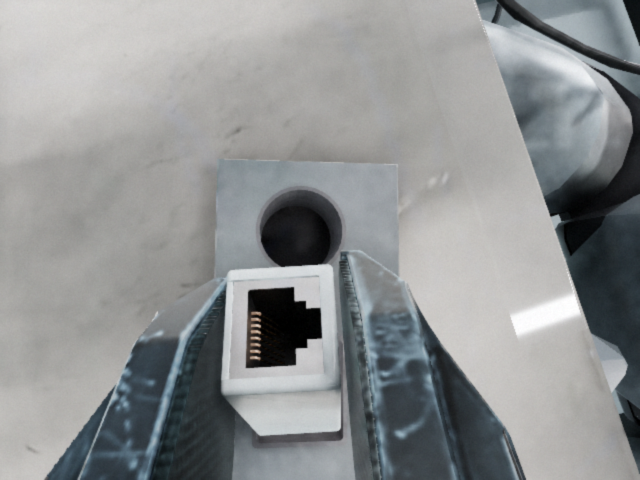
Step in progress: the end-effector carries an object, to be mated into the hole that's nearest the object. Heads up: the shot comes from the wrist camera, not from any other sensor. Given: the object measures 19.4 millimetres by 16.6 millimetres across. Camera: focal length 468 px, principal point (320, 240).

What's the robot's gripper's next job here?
Tilt the object's rear end 8 deg right and 25 deg down in the image, pivoting on its leading end. Move the object 1.0 mm right and 2.8 mm down in the image. Then guide it straight in.
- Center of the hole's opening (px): (300, 390)
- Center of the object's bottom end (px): (298, 384)
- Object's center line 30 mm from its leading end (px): (283, 335)
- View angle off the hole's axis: 12 deg
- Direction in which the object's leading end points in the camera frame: [0.04, 0.52, 0.86]
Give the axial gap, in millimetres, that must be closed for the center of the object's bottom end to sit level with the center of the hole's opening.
Can't tell exactly from nearly end-on: probably 4 to 16 mm. A look from the side would settle it.
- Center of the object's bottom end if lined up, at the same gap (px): (302, 398)
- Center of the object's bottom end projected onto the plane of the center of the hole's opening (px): (296, 378)
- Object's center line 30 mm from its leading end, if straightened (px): (311, 425)
